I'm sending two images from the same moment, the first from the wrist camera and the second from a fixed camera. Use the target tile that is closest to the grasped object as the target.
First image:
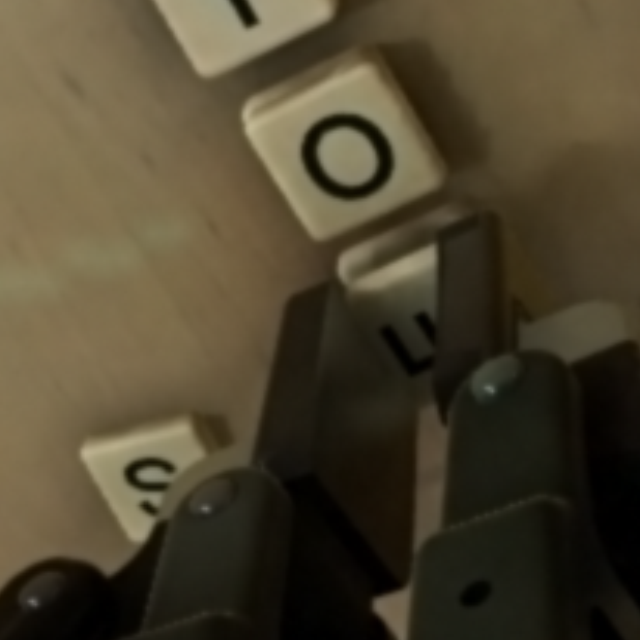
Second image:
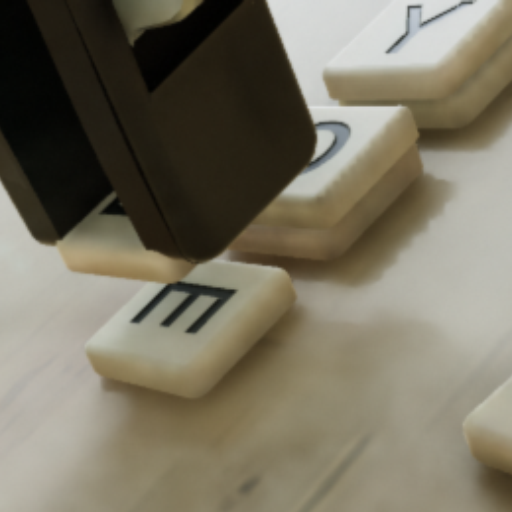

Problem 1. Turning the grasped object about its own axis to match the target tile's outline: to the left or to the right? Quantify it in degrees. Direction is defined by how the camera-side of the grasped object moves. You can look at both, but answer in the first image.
1 deg right
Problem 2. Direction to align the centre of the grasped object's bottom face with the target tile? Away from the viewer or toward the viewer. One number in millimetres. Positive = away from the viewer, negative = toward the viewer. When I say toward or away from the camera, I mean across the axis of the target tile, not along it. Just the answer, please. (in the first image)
+3.1
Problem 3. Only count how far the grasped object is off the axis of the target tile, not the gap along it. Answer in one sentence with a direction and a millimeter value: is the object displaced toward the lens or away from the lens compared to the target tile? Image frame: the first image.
It is displaced 3.1 mm toward the lens.
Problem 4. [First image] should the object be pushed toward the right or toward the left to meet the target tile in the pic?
toward the left
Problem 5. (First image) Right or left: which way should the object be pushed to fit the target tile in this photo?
It should be pushed to the left.
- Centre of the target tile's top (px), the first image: (431, 296)
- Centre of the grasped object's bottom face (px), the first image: (437, 316)
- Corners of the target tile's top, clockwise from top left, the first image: (332, 269), (463, 210), (529, 321), (401, 376)
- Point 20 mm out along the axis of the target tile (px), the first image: (431, 380)
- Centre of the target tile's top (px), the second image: (179, 307)
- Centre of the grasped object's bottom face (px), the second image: (171, 226)
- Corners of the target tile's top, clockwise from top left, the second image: (75, 348), (175, 250), (291, 264), (185, 373)
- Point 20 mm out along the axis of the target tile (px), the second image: (110, 167)
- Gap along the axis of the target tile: 10.2 mm
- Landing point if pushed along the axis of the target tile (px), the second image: (205, 297)
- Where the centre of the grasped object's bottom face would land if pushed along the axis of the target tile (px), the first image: (437, 276)
